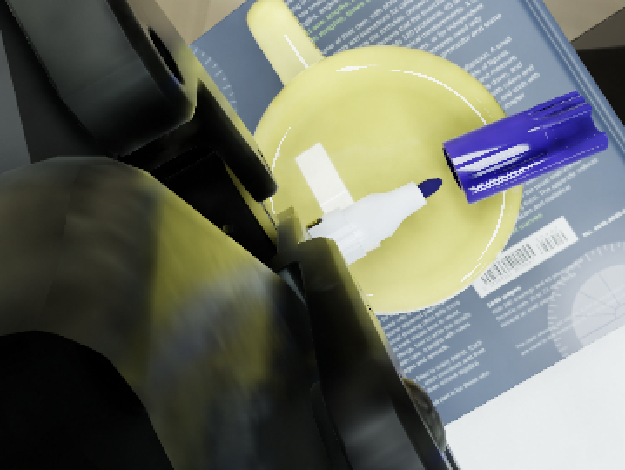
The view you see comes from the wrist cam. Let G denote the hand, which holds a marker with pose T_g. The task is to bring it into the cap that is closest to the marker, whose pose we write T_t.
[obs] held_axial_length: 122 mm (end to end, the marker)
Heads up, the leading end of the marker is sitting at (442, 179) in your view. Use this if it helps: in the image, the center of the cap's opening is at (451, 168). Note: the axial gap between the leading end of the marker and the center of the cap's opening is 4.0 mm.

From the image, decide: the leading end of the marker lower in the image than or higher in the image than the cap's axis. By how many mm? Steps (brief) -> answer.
Leading end at (442, 179), cap at (451, 168)
Gap along the axis ≈ 4.0 mm
Pushed straight in, it lands at (456, 174)
Its miss has a component of 7.2 px toward the bottom of the picture
Scale that way ≈ 3.63 px/mm
Offset = 7.2 / 3.63 = 2.0 mm
=> 2.0 mm lower

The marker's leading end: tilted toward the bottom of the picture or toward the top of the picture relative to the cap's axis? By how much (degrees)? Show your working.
Leading end at (442, 179)
30 mm back along its center line: (347, 233)
If it were straight, that would be at (342, 219)
The difference has a component of 14.4 px toward the bottom of the picture
At about 3.63 px/mm, that's 14.4 / 3.63 = 4.0 mm
Its rear end leans asin(4.0 / 30) = 8° that way, so its leading end points toward the top of the picture
=> 8 degrees up

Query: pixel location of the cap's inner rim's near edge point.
(453, 167)

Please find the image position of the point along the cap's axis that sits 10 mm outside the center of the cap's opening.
(418, 181)

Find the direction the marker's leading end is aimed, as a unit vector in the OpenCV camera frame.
[0.87, -0.49, 0.02]

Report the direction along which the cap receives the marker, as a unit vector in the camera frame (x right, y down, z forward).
[0.91, -0.39, -0.16]

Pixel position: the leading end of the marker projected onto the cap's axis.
(438, 173)
